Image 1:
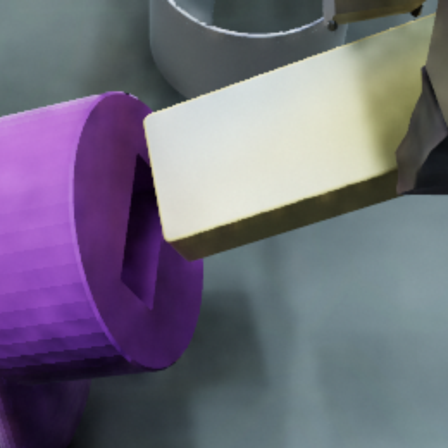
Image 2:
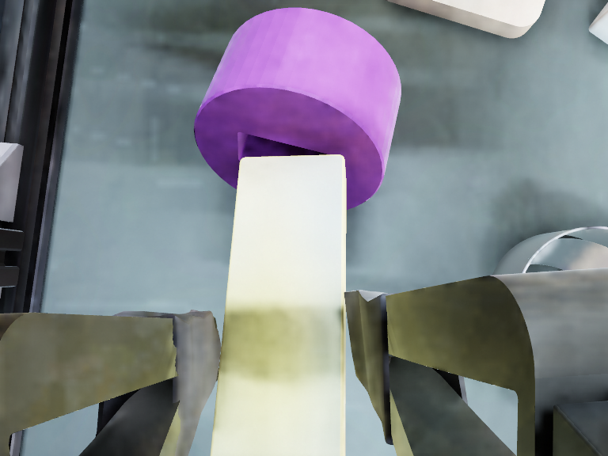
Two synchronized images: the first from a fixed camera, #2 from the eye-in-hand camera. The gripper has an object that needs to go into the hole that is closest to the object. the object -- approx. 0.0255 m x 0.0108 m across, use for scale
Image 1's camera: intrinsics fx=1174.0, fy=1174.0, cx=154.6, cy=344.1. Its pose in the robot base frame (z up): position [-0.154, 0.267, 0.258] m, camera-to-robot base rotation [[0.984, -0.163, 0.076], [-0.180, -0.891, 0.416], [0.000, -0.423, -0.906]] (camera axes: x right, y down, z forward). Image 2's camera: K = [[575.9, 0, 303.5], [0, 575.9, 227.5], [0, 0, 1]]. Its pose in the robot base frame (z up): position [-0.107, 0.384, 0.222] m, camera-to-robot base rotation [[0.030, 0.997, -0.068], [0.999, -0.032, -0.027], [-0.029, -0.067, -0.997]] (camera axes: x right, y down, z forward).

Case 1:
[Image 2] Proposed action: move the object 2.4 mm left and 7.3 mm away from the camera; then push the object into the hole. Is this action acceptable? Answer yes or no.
No. Swing the object's rear end 12 degrees left and 2 degrees towards the camera, pivoting on its leading end. Twist it 10 degrees clockwise, as seen from its rear end. Then make that move, and guide it straight in.
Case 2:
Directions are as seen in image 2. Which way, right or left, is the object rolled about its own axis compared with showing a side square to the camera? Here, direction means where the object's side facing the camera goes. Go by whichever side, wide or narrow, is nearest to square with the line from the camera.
Left
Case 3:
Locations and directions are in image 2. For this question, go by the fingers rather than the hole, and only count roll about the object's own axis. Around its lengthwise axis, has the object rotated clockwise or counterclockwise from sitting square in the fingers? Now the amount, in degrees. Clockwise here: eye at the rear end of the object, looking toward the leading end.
Counterclockwise, 5 degrees
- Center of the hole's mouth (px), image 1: (144, 231)
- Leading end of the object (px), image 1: (163, 190)
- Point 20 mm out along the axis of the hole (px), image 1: (244, 214)
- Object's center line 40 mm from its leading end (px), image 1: (381, 118)
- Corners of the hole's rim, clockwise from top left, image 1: (137, 151), (166, 187), (152, 311), (120, 280)
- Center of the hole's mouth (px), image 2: (287, 158)
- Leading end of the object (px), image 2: (294, 166)
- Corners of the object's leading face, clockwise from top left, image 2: (239, 156), (344, 153), (346, 177), (248, 179)
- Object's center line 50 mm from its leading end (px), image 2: (284, 368)
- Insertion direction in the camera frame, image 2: [0.24, -0.83, 0.50]
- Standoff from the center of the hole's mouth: 7.0 mm
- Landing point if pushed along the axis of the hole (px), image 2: (301, 145)
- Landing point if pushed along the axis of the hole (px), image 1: (129, 196)
